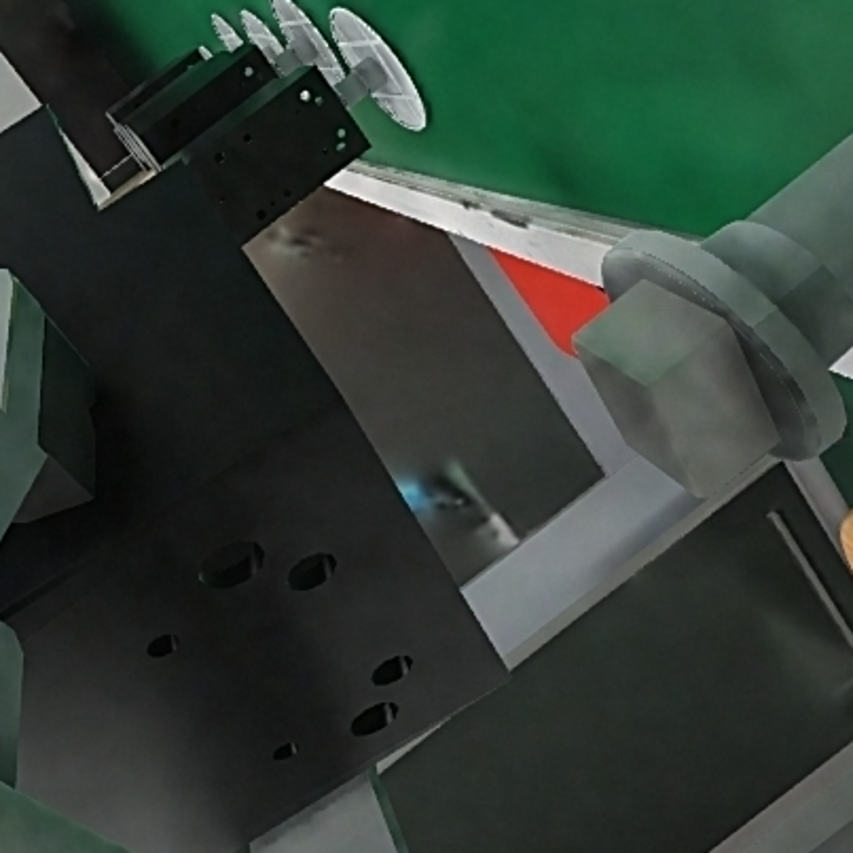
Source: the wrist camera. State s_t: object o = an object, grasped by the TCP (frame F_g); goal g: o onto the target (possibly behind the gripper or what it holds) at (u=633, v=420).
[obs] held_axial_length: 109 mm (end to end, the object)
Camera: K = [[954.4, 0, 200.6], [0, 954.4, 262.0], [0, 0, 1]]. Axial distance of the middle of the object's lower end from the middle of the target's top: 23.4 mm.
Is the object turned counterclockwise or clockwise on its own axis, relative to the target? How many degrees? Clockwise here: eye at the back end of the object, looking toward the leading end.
11.9 degrees clockwise

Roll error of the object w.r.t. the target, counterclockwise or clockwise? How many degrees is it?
11.9 degrees clockwise

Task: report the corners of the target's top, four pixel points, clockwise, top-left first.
(562, 333), (646, 390), (705, 509), (622, 443)

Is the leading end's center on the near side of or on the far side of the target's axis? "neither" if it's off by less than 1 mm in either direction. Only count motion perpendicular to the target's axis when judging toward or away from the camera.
Far side

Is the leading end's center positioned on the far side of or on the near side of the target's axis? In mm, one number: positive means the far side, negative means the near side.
8.2

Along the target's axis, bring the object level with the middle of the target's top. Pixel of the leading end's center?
(510, 307)

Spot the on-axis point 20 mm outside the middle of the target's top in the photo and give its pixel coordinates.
(481, 536)

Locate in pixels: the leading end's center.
(353, 427)

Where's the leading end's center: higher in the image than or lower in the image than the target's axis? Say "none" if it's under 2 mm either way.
Higher

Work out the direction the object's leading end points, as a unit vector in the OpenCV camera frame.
[0.84, -0.54, -0.02]

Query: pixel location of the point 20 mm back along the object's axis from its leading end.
(211, 518)

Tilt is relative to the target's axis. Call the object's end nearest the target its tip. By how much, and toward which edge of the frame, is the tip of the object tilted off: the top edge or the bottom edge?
5.0° toward the bottom edge

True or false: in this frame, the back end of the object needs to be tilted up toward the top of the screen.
False
